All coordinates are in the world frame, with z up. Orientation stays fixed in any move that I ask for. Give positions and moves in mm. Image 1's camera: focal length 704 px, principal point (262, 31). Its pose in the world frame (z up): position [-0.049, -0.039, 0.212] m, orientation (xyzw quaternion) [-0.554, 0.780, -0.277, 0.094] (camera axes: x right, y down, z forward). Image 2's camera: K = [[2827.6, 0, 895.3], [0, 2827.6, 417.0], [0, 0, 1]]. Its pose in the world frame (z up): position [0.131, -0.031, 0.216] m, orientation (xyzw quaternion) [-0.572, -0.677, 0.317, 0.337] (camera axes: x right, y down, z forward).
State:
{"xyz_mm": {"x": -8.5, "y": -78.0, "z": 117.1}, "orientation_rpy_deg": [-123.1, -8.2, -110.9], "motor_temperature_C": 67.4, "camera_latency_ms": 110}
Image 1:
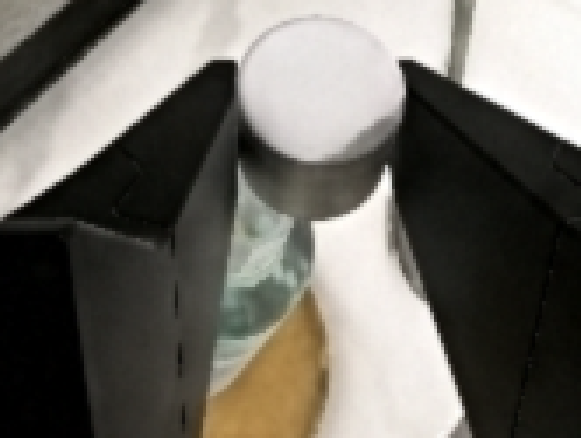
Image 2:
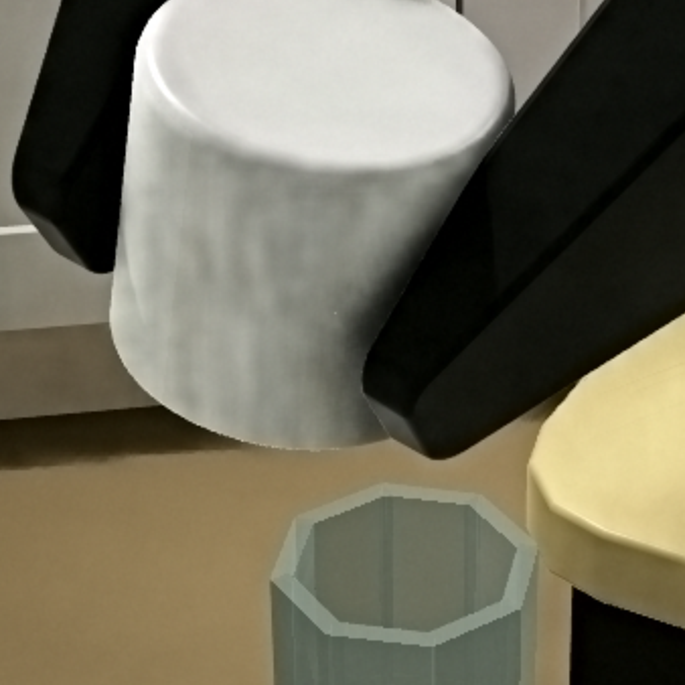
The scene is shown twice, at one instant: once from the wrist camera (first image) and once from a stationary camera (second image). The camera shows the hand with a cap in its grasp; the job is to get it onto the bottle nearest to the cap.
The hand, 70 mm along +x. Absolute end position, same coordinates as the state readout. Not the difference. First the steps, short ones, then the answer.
Now at {"x": -8.5, "y": -78.0, "z": 117.1}
Move by {"x": 70.0, "y": 0.0, "z": 0.0}
x: -8.5 + 70.0 = 61.5
y: -78.0 + 0.0 = -78.0
z: 117.1 + 0.0 = 117.1
Answer: {"x": 61.5, "y": -78.0, "z": 117.1}

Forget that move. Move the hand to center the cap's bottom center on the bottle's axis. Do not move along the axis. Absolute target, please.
{"x": -7.8, "y": -70.6, "z": 117.1}
